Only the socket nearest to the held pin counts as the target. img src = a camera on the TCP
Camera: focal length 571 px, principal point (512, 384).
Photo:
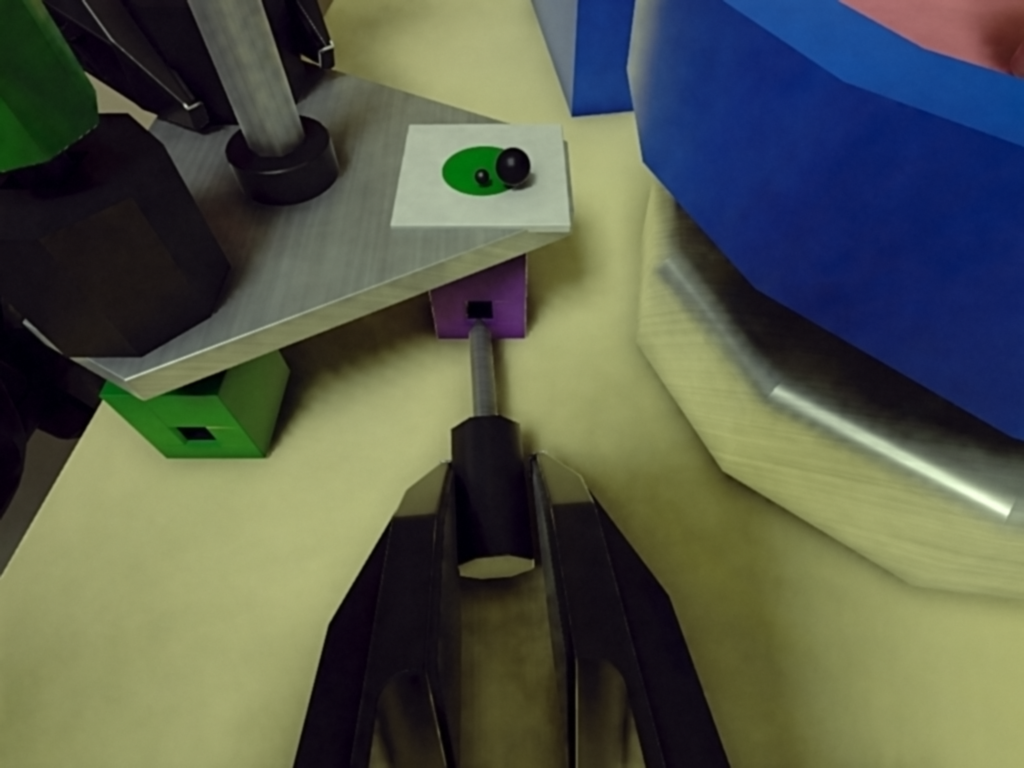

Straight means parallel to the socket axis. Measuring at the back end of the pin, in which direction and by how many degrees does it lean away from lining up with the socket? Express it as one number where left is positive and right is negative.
-5°

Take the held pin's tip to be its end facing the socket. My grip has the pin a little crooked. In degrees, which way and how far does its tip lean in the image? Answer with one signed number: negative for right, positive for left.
5°

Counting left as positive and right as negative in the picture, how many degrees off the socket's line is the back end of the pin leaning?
-5°

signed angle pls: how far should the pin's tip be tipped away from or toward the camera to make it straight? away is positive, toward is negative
+2°
